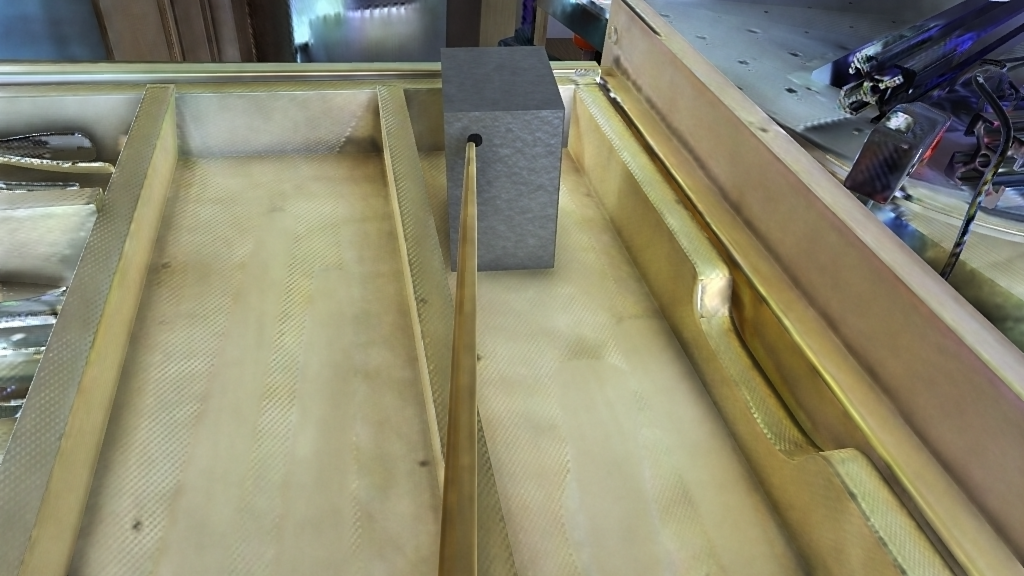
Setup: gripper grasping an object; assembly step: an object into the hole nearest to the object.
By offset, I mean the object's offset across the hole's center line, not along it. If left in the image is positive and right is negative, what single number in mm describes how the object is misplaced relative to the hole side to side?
+1.5 mm
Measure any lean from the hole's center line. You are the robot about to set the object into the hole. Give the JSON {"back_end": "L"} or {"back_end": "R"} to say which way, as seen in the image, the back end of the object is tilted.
{"back_end": "L"}
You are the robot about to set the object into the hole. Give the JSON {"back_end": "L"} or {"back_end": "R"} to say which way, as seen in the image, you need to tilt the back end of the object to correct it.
{"back_end": "R"}
